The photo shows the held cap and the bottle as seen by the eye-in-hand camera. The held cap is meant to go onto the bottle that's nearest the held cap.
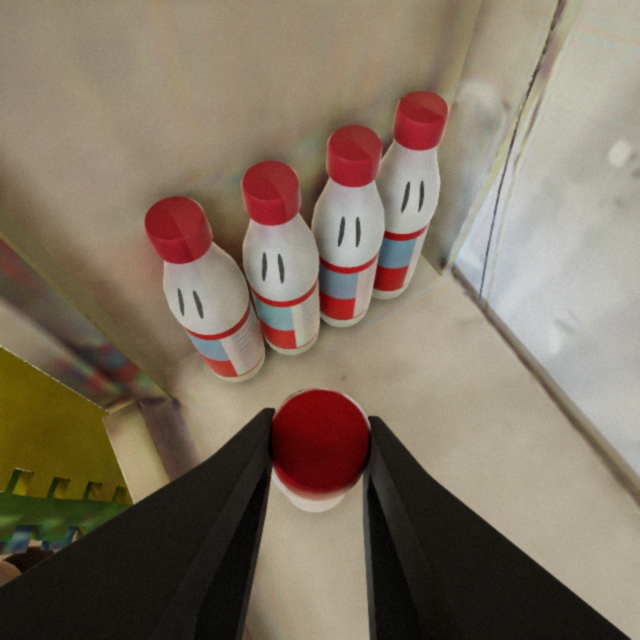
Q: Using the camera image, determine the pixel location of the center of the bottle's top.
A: (309, 420)
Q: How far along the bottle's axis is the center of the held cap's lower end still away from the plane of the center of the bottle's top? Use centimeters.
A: Hard to tell when looking along the axis: probably 1 to 2.6 cm. A side view would settle it.
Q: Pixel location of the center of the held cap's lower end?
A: (319, 448)
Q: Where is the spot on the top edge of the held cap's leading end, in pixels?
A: (319, 401)
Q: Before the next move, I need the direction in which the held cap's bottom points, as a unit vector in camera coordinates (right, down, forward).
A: [-0.02, 0.45, 0.89]
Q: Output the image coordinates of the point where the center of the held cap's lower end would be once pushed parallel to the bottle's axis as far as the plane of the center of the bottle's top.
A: (319, 462)
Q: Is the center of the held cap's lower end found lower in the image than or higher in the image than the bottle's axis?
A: lower
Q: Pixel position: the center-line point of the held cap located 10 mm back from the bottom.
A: (319, 440)
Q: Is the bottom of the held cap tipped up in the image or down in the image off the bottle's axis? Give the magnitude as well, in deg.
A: 0°
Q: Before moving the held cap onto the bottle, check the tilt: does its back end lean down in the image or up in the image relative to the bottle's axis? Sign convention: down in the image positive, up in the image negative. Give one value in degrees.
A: 0
